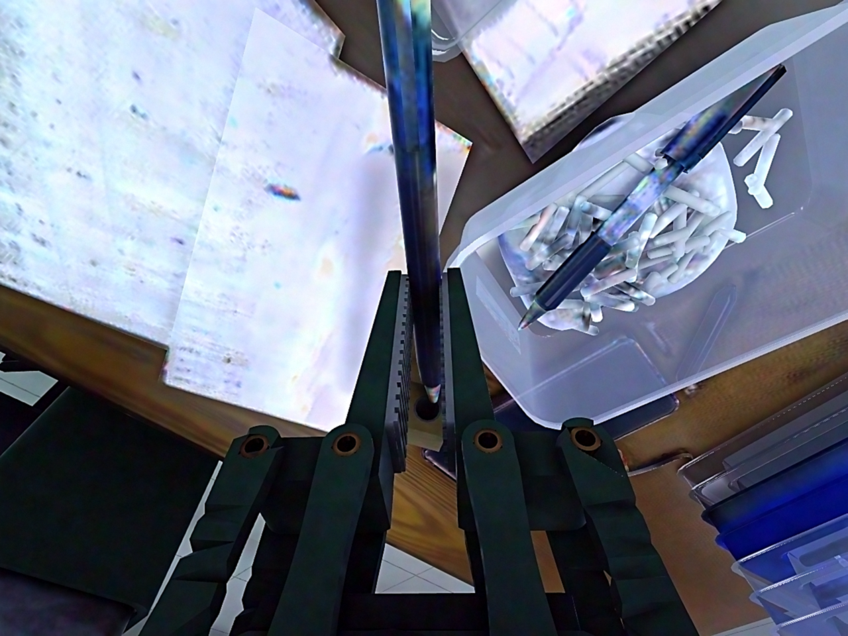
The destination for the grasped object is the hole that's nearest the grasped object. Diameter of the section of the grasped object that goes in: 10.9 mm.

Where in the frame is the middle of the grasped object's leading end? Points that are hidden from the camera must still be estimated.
(433, 401)
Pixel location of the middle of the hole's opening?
(427, 408)
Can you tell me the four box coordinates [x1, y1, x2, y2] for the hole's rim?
[415, 397, 439, 420]
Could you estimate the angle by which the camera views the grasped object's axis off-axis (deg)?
35.0°
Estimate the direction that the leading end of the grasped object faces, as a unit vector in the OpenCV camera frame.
[0.06, 0.72, 0.69]
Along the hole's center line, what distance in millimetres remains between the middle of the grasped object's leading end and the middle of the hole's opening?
1 mm
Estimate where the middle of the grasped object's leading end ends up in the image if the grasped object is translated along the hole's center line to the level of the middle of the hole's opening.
(433, 402)
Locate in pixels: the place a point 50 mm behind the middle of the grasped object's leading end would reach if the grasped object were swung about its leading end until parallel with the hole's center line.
(445, 359)
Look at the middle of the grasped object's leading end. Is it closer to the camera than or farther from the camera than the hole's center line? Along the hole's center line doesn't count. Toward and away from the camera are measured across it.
farther
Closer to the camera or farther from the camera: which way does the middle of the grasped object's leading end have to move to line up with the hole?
closer
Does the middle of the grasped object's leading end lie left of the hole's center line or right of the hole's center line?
right
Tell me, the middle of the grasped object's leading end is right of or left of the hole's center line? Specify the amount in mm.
right, 2 mm
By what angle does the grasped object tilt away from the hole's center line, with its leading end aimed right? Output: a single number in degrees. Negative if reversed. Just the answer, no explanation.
11.1
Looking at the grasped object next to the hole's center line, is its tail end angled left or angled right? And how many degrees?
left, 11.1°
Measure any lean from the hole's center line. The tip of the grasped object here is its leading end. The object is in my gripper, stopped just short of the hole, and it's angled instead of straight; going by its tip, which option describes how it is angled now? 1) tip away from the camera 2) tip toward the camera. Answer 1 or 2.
2
